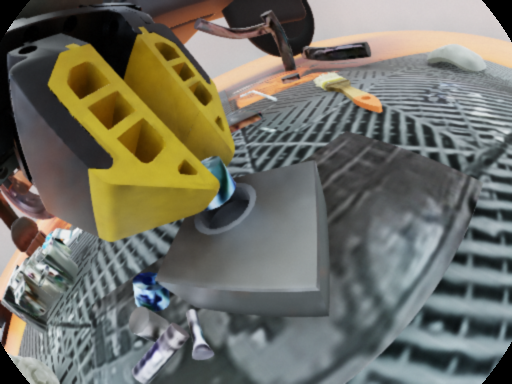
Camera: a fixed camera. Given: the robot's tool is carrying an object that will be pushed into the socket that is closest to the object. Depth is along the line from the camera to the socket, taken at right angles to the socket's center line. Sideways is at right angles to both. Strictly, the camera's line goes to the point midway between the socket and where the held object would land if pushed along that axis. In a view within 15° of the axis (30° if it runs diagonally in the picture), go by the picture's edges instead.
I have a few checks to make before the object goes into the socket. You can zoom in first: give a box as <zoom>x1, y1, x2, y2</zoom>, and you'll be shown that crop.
<zoom>180, 170, 280, 270</zoom>
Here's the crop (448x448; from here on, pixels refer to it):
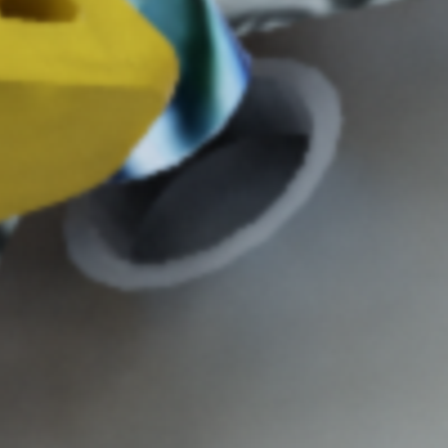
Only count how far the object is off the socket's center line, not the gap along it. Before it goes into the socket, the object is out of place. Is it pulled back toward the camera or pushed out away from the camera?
Pushed out
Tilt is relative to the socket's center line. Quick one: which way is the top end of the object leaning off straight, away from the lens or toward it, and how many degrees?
Away from the lens, 4°
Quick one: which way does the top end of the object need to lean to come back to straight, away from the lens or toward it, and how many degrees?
Toward the lens, 4°
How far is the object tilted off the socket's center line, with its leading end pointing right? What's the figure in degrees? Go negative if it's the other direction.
1
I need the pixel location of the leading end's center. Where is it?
(166, 116)
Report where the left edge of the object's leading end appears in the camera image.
(84, 174)
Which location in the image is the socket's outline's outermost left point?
(90, 235)
